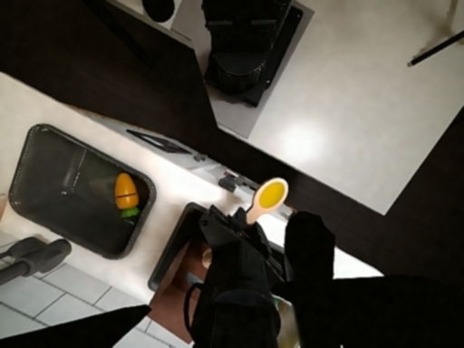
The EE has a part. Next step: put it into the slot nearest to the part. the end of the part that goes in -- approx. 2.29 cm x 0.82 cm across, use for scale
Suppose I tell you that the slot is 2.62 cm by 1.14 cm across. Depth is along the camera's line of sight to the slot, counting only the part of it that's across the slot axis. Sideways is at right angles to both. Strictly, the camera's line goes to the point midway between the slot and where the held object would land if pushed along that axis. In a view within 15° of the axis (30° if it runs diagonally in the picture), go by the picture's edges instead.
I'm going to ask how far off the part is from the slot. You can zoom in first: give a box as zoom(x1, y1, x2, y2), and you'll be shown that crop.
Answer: zoom(160, 220, 260, 320)
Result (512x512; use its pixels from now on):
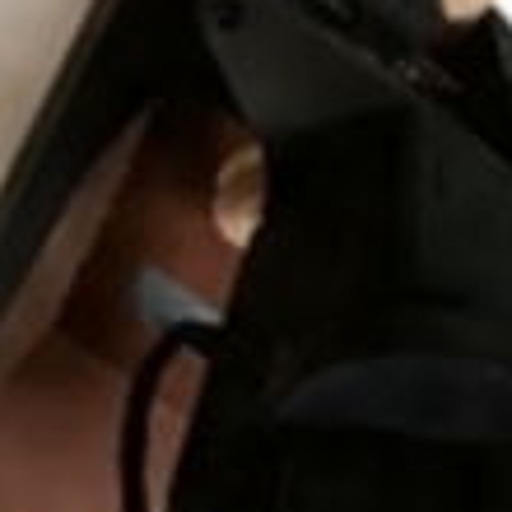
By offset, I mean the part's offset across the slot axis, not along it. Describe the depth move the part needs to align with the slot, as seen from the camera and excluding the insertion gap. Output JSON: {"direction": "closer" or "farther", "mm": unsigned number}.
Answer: {"direction": "closer", "mm": 8.9}
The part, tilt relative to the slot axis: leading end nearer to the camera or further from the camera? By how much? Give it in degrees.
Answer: 5 degrees nearer
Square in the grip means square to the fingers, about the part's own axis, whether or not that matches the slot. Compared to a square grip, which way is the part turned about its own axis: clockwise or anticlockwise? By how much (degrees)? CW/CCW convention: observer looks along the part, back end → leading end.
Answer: 5 degrees anticlockwise
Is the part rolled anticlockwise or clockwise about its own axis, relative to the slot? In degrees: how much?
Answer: 1 degree anticlockwise
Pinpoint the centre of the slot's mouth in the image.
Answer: (183, 317)
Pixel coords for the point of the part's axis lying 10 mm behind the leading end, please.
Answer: (256, 201)
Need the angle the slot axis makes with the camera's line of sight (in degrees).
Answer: 47
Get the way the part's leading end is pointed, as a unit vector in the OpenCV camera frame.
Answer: [-0.67, 0.74, 0.02]
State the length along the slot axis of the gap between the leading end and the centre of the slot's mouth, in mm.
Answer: 17.5
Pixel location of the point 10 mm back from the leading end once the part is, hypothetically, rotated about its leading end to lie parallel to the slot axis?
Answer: (255, 202)
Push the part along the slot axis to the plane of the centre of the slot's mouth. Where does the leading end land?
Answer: (188, 275)
